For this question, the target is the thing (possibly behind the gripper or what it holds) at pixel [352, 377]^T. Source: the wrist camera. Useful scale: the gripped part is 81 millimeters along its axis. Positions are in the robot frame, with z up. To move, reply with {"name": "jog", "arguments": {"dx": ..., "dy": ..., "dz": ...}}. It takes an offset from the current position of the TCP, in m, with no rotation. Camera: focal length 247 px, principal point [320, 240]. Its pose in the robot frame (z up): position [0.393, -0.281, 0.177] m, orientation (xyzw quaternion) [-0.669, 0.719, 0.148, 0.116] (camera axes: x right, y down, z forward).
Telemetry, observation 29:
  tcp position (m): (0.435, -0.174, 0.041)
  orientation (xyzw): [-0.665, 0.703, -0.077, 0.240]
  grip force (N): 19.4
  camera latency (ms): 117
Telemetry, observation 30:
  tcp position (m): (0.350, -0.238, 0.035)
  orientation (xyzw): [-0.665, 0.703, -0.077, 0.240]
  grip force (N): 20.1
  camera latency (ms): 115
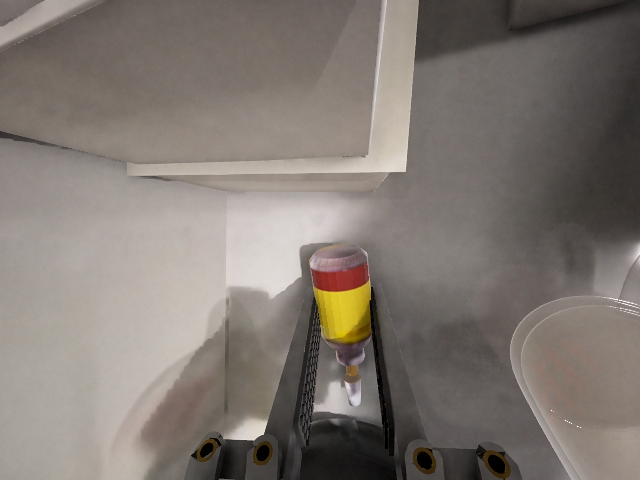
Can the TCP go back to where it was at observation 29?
{"name": "jog", "arguments": {"dx": 0.085, "dy": 0.064, "dz": 0.006}}

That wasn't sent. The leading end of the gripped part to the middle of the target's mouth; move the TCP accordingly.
{"name": "jog", "arguments": {"dx": -0.001, "dy": -0.001, "dz": 0.004}}

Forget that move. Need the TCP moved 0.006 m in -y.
{"name": "jog", "arguments": {"dx": 0.000, "dy": -0.006, "dz": 0.000}}
